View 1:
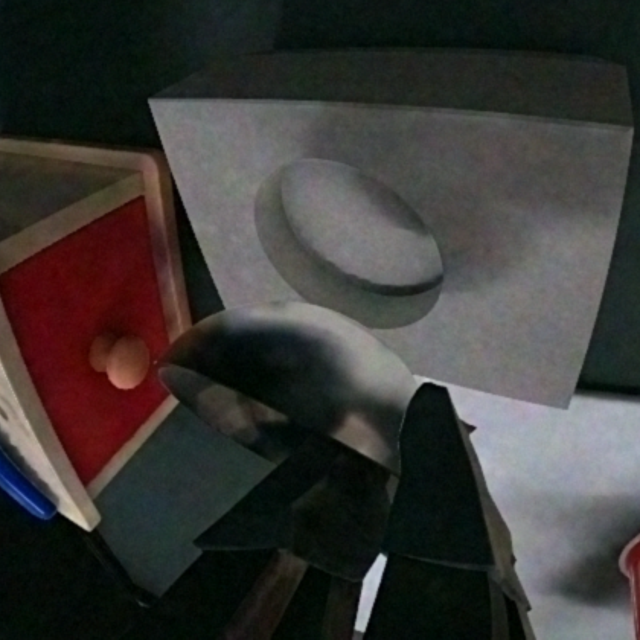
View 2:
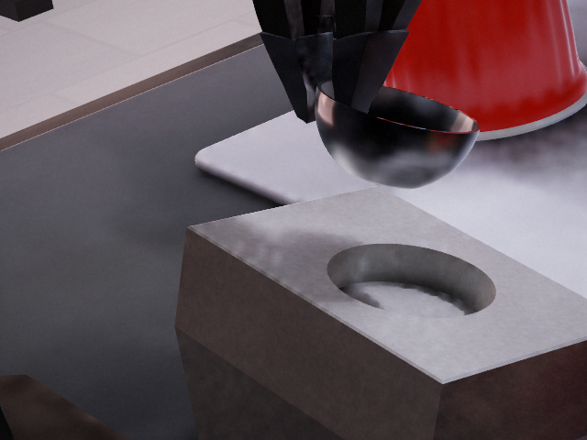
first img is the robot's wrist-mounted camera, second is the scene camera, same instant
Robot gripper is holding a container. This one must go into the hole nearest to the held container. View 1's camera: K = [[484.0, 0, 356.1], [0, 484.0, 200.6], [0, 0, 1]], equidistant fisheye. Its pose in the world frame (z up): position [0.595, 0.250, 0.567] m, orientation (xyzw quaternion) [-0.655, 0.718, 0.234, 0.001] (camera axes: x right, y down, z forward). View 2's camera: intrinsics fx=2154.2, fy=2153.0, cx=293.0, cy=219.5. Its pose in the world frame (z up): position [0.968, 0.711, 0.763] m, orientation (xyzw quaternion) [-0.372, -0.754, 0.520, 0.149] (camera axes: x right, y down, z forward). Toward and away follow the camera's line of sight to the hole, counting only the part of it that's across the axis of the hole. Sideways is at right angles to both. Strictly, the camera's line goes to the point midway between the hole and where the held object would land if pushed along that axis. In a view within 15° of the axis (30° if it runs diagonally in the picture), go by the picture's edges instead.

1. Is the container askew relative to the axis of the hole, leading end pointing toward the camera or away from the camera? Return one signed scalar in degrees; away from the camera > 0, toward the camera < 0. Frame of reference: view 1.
-8

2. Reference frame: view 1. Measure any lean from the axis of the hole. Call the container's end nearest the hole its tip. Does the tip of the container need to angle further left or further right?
Further right

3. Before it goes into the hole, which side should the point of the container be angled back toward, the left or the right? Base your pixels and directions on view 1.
It should be angled back toward the right.

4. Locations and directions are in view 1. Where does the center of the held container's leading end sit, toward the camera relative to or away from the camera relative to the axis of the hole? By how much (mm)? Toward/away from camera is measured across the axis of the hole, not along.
12.4 mm toward

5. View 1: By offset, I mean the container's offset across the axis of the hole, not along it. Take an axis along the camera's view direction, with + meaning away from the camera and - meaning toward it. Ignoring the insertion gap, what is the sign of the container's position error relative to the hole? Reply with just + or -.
-
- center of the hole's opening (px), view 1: (341, 253)
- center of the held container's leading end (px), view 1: (336, 343)
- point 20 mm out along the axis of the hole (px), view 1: (299, 307)
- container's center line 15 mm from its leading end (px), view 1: (300, 411)
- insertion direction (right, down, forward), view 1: [0.44, -0.53, 0.72]
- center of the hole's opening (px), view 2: (411, 279)
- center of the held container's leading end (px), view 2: (380, 175)
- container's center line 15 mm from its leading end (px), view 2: (392, 128)
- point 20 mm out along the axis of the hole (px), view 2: (421, 219)
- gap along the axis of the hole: 29.5 mm
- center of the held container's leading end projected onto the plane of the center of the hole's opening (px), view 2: (366, 262)
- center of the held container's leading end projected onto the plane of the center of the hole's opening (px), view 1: (396, 249)

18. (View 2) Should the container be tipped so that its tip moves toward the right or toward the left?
Its tip should move toward the right.

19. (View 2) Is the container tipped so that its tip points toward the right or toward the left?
Its tip points toward the left.
